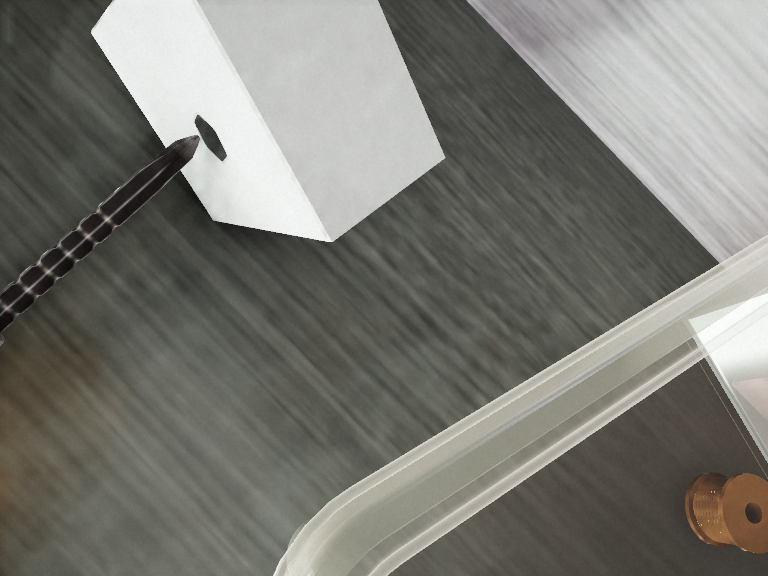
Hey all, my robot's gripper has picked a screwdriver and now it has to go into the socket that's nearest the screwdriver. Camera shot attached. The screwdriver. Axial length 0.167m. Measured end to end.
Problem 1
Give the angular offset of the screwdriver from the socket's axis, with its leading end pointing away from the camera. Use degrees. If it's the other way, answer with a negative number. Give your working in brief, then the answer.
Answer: If it were straight, the screwdriver would be seen about 74° from end-on
It's seen about 82° from end-on
Its tail end leans 82 - 74 = 8° farther from the camera, so its leading end points closer to the camera
Answer: -8
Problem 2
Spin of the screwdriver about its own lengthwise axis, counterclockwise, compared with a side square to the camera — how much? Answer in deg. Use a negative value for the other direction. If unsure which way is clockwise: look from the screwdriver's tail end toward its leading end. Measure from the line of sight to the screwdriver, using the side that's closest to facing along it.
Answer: -20
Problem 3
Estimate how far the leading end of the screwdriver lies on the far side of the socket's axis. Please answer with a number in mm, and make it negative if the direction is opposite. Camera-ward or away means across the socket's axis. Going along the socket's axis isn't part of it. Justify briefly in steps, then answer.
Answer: Leading end at [198, 136], socket at [210, 138]
Gap along the axis ≈ 2.1 mm
Pushed straight in, it lands at [206, 131]
Its miss has a component of 0.6 px closer to the camera
Scale that way ≈ 1.35 px/mm
Offset = 0.6 / 1.35 = 0.4 mm
Answer: -0.4
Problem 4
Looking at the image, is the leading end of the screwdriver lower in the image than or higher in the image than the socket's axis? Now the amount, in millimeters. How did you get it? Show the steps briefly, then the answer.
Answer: Leading end at [198, 136], socket at [210, 138]
Gap along the axis ≈ 2.1 mm
Pushed straight in, it lands at [206, 131]
Its miss has a component of 8.0 px up in the image
Scale that way ≈ 4.92 px/mm
Offset = 8.0 / 4.92 = 1.6 mm
Answer: Higher, 1.6 mm
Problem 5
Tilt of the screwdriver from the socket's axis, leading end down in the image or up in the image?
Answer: Up
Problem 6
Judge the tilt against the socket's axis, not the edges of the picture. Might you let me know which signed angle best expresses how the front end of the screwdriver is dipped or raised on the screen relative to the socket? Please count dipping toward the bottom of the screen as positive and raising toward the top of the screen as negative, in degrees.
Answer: -10°
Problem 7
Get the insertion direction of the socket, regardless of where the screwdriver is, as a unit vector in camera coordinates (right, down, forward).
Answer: [0.72, -0.59, 0.37]
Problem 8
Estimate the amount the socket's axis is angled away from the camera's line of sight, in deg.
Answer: 73°
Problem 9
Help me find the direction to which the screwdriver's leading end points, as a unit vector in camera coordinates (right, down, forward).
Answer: [0.68, -0.71, 0.19]
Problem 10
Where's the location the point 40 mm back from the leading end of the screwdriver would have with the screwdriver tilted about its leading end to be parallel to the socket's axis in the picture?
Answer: [22, 240]
